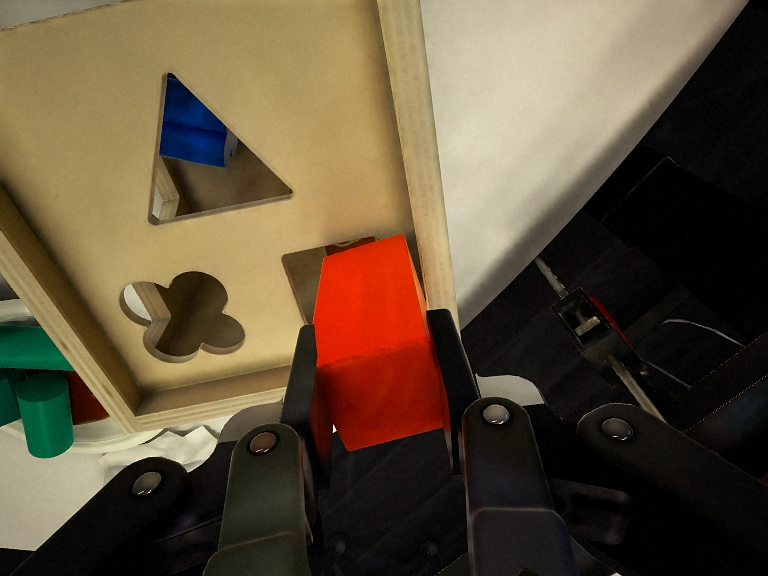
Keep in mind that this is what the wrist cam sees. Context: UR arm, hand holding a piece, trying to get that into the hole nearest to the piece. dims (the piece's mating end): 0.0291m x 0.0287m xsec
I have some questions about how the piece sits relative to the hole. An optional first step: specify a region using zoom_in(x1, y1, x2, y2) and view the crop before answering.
zoom_in(180, 170, 500, 490)
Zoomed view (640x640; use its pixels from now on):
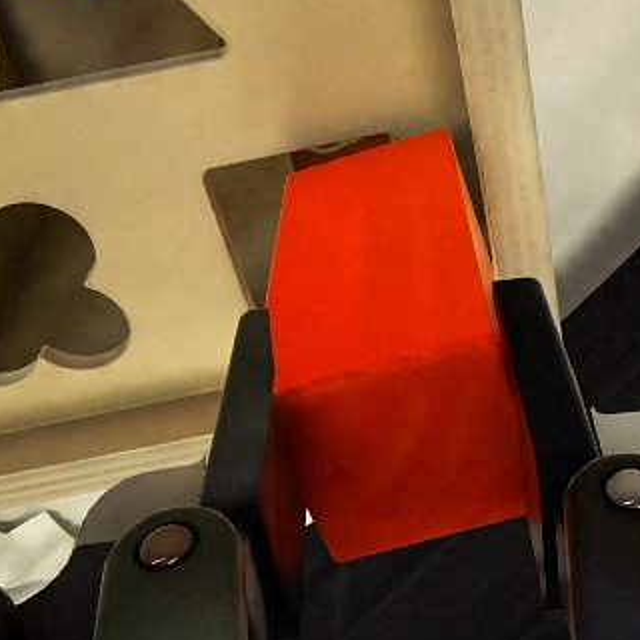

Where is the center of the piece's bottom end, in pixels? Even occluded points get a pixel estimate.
(391, 219)

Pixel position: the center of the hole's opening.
(320, 233)

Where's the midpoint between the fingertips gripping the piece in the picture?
(400, 354)

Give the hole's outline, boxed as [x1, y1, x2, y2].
[199, 130, 429, 324]

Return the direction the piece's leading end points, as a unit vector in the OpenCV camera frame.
[-0.05, -0.49, 0.87]

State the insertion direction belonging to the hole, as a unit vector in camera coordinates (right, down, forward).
[-0.08, -0.54, 0.84]

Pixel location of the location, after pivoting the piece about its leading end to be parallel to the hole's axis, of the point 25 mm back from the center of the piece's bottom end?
(401, 305)

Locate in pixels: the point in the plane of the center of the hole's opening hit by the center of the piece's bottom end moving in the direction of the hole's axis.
(389, 202)

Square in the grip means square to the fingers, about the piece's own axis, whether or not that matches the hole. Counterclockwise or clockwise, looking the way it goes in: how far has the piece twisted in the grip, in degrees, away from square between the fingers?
counterclockwise, 11 degrees

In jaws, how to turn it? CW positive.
+11°

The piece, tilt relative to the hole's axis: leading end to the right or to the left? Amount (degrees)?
1° right

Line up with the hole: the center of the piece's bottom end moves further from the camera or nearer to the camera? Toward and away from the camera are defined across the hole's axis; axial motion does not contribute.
further

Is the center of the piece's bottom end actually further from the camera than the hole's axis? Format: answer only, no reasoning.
no

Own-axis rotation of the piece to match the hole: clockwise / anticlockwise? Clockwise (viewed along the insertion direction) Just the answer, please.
clockwise

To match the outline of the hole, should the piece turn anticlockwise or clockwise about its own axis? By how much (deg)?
7° clockwise

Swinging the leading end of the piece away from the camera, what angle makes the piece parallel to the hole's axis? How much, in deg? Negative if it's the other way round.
-4

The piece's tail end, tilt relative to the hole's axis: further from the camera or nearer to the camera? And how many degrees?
4° nearer

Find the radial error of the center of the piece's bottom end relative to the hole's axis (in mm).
14
